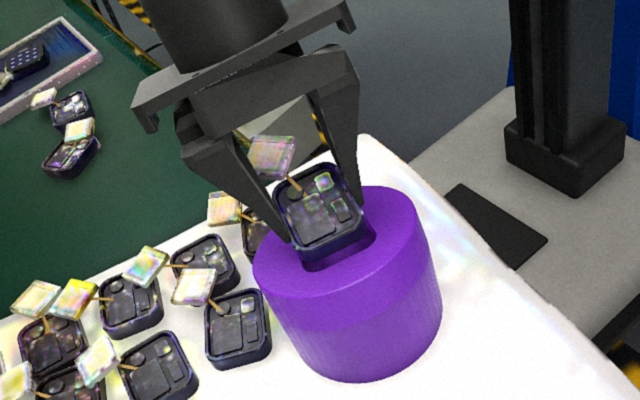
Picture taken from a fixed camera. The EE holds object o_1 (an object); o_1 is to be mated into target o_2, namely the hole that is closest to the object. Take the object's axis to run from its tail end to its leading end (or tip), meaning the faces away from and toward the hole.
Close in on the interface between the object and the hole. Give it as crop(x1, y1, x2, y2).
crop(250, 150, 410, 310)
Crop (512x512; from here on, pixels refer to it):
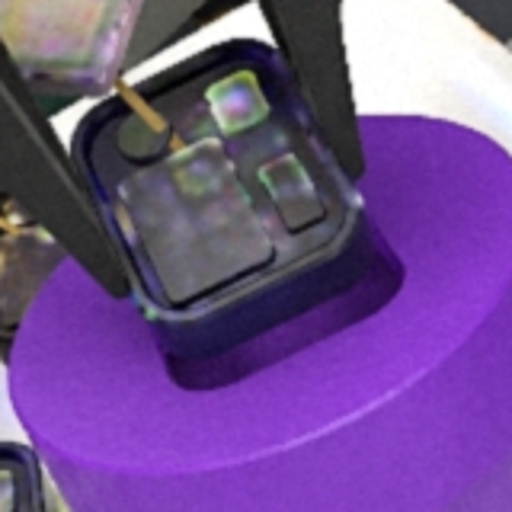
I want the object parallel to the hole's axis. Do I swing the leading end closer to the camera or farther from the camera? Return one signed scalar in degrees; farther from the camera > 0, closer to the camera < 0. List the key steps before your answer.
If it were straight, the object would be seen about 60° from end-on
It's seen about 34° from end-on
Its tail end leans 60 - 34 = 26° closer to the camera, so its leading end points farther from the camera
Answer: -26
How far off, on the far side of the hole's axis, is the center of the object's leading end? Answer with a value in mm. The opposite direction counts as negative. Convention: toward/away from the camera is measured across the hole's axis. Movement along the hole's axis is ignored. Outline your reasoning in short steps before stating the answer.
Leading end at [230, 213], hole at [261, 275]
Gap along the axis ≈ 13.5 mm
Pushed straight in, it lands at [259, 275]
Its miss has a component of 0.6 px farther from the camera
Scale that way ≈ 3.08 px/mm
Offset = 0.6 / 3.08 = 0.2 mm
Answer: 0.2
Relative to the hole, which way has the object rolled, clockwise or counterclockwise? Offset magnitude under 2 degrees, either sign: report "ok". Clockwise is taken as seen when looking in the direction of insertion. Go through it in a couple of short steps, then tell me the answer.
Across its leading end, its midline runs from [123, 266] to [336, 160]
Matched to the hole, that would run from [124, 268] to [335, 159]
So it's rolled about 1° clockwise
Answer: ok
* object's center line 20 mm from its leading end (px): [198, 150]
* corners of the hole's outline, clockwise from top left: [119, 260], [330, 158], [421, 291], [181, 409]
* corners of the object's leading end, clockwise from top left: [76, 161], [280, 59], [397, 270], [175, 381]
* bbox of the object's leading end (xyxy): [76, 59, 397, 381]
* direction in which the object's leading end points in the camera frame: [0.26, 0.53, 0.81]
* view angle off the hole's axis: 58 degrees
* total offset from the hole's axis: 0.4 mm
